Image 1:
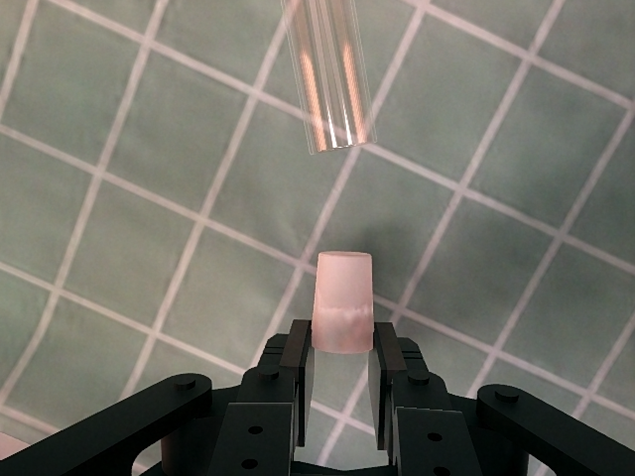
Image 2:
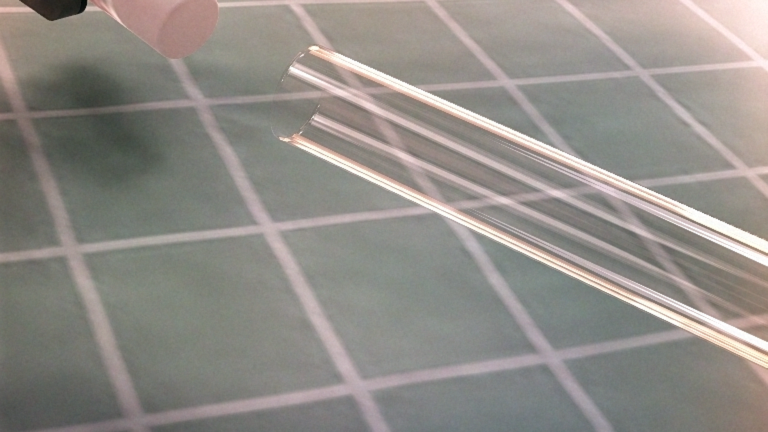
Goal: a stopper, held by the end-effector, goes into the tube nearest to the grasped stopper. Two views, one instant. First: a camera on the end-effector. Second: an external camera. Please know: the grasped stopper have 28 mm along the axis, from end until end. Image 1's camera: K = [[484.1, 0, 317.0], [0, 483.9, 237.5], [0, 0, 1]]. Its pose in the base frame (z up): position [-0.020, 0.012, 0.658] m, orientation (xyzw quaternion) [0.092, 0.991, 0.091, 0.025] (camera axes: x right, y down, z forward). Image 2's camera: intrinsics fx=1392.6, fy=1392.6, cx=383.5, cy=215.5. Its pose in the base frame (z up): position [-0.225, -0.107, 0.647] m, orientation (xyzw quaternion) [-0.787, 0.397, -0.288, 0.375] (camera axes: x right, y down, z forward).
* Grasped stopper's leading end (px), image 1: (345, 253)
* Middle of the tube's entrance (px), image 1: (343, 148)
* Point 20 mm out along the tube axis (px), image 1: (355, 215)
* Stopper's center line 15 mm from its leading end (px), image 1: (343, 302)
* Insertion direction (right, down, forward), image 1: [-0.19, -0.97, -0.18]
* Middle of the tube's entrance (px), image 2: (299, 92)
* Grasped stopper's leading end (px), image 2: (190, 27)
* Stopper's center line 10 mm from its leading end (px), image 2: (160, 1)
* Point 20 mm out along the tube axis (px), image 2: (216, 54)
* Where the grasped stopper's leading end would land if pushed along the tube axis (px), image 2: (314, 83)
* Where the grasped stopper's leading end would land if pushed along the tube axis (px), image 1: (326, 151)

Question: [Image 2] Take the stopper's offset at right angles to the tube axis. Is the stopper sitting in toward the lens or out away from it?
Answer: out

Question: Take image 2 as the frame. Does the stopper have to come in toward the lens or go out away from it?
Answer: in

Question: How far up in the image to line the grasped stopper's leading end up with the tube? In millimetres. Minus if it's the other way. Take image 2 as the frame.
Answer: -2.7

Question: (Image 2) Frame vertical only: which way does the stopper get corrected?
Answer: Toward the bottom

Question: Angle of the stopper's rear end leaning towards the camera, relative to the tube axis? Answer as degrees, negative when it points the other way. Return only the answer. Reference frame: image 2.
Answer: -5.8

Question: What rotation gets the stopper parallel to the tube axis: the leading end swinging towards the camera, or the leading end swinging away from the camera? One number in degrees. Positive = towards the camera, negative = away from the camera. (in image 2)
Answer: -5.8

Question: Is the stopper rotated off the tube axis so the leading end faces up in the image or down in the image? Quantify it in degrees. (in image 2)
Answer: 13.6° down

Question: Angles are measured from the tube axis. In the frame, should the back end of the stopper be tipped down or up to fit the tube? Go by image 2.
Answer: down
